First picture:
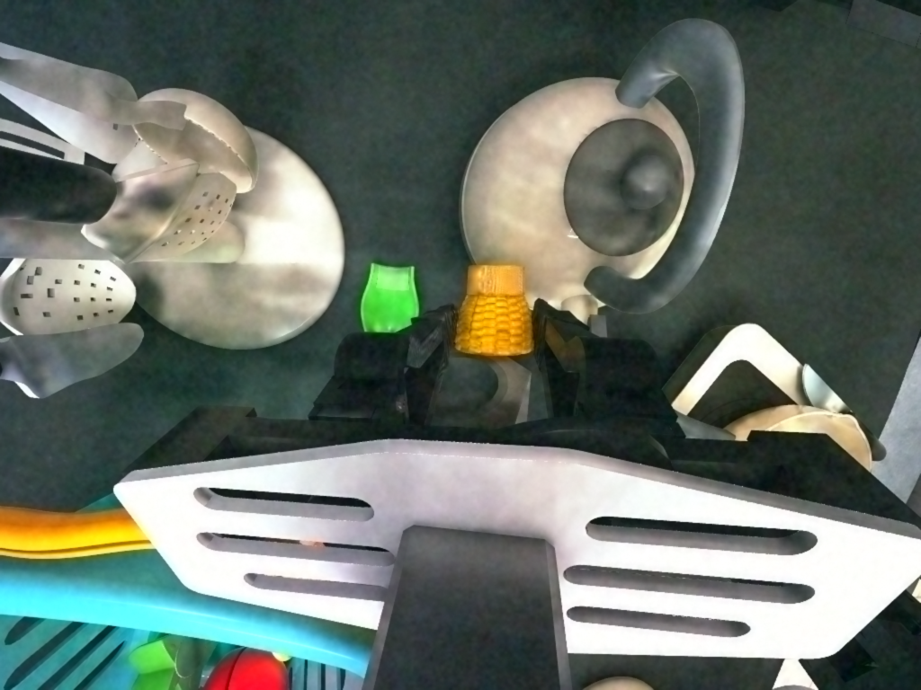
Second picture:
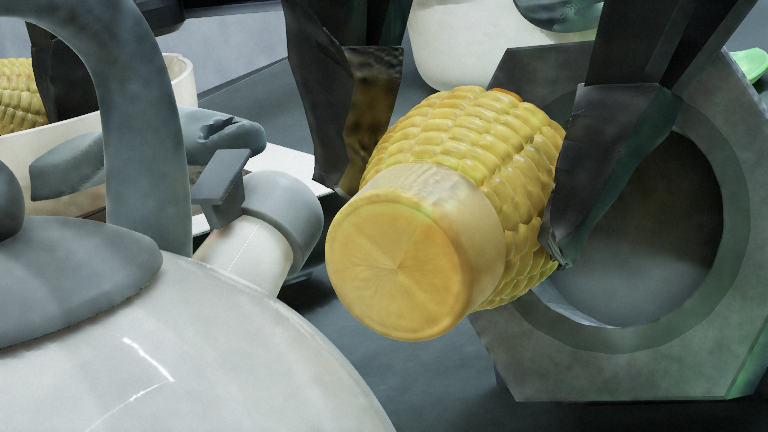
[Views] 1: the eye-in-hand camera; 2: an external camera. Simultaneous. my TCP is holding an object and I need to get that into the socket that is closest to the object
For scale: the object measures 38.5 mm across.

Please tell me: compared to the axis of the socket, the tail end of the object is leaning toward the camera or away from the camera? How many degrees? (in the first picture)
Away, 26°
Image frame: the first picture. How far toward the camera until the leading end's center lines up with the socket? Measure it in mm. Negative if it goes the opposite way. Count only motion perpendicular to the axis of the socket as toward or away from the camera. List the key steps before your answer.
The first picture: leading end at [493, 348], socket at [459, 382]
The second picture: leading end at [487, 184], socket at [612, 217]
Let g be the gap along the axis, d the offset away from the first picture's camera, and s the offset to the right in the first picture
s ≈ 18.3 mm
In the first picture it looks 15.1 mm out along the axis: 0.73 g + 0.68 d - 0.05 s = 15.1
In the second picture it looks 2.7 mm across the axis (down is positive): 0.97 d + 0.24 s = 2.7
Solving: g = 23.6 mm, d = -1.7 mm
Answer: -1.7
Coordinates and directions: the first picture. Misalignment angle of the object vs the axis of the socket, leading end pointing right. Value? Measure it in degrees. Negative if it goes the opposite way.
-3
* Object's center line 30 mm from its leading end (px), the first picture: [495, 286]
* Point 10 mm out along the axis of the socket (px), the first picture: [458, 368]
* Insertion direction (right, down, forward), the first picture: [0.05, 0.79, 0.61]
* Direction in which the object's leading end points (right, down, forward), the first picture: [-0.01, 0.98, 0.19]
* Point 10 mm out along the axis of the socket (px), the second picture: [600, 213]
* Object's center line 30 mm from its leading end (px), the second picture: [419, 247]
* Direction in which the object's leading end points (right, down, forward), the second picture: [0.42, -0.36, 0.83]
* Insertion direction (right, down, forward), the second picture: [0.35, 0.08, 0.93]
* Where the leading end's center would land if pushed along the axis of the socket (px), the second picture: [521, 196]
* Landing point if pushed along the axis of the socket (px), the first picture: [493, 383]
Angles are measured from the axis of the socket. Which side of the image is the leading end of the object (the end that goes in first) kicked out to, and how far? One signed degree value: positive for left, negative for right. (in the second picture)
-7°
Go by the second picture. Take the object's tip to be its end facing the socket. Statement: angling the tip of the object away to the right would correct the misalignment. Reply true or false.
false
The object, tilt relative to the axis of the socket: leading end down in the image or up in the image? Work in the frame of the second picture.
Up
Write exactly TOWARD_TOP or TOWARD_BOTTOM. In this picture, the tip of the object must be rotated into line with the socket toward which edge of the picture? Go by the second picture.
TOWARD_BOTTOM
